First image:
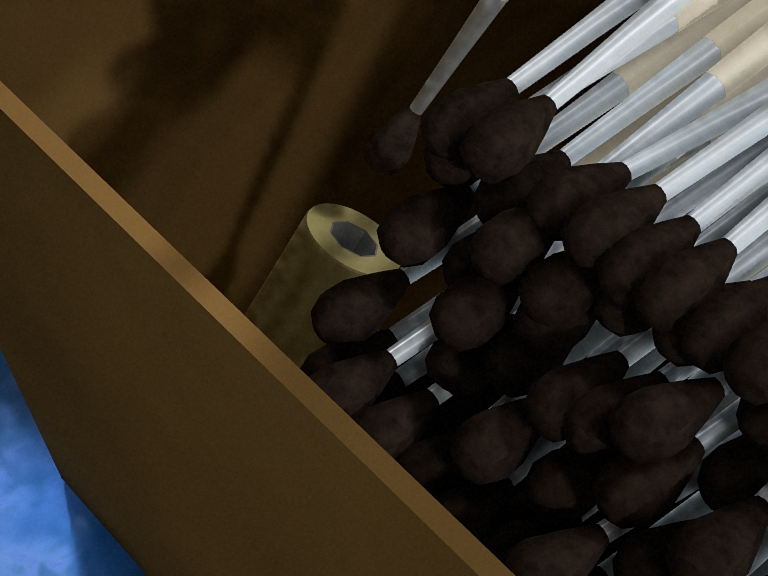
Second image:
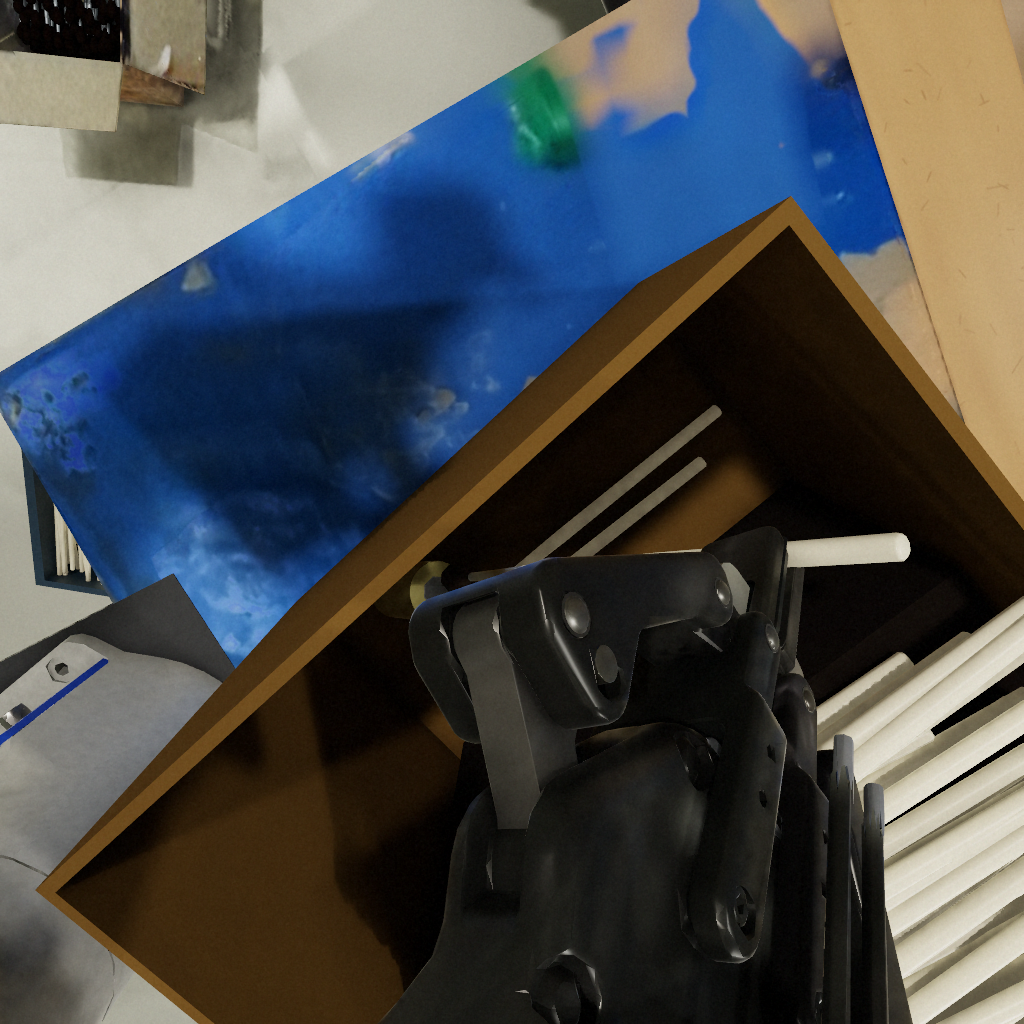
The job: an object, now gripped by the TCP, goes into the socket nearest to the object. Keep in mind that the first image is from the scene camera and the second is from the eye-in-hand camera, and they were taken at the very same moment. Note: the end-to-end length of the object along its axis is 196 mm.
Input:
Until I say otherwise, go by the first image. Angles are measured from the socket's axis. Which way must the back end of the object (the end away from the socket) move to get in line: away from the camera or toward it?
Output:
Toward it

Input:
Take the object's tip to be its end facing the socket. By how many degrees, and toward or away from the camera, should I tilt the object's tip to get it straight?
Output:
3 degrees, away from the camera.

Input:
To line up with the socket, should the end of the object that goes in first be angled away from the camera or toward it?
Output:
away

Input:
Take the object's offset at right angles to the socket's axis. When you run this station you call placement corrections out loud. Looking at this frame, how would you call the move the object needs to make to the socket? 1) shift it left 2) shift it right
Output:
2

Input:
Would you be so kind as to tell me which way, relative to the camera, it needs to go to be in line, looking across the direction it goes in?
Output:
Toward the camera

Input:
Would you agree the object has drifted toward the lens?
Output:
No

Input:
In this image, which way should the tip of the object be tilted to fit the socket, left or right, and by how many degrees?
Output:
Right, 3 degrees
